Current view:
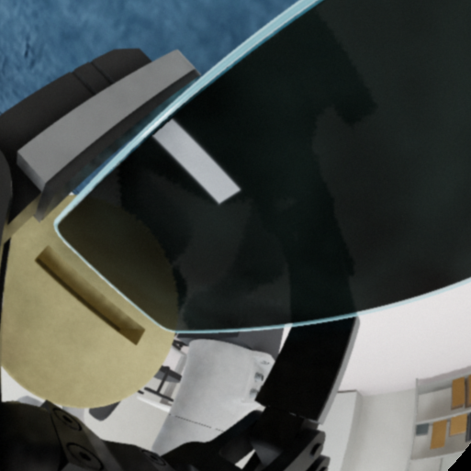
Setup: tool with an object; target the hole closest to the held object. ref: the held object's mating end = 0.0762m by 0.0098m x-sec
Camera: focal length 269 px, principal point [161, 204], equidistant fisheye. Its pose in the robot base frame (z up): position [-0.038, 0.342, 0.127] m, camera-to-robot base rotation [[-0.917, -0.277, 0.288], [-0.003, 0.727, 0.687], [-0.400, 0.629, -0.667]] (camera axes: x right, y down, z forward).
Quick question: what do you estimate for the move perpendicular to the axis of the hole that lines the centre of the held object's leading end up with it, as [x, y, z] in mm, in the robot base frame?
[-5.6, 5.1, 3.7]
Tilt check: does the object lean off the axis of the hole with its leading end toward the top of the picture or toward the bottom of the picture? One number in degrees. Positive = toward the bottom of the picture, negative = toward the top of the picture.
0
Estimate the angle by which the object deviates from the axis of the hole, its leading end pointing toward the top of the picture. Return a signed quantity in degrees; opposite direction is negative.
0
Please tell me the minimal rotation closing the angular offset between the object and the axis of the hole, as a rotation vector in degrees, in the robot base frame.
[1, -1, 0]
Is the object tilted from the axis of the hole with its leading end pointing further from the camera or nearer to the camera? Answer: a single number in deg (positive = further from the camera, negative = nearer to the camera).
1
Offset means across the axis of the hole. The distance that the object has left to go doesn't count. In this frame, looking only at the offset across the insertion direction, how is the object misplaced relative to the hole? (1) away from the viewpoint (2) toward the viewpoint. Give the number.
2
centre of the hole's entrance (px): [93, 299]
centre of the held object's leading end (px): [116, 278]
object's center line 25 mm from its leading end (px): [147, 270]
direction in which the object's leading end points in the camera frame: [-0.61, 0.35, 0.72]
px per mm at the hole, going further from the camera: 1.6
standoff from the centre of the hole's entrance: 35 mm
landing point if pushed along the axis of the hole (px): [86, 286]
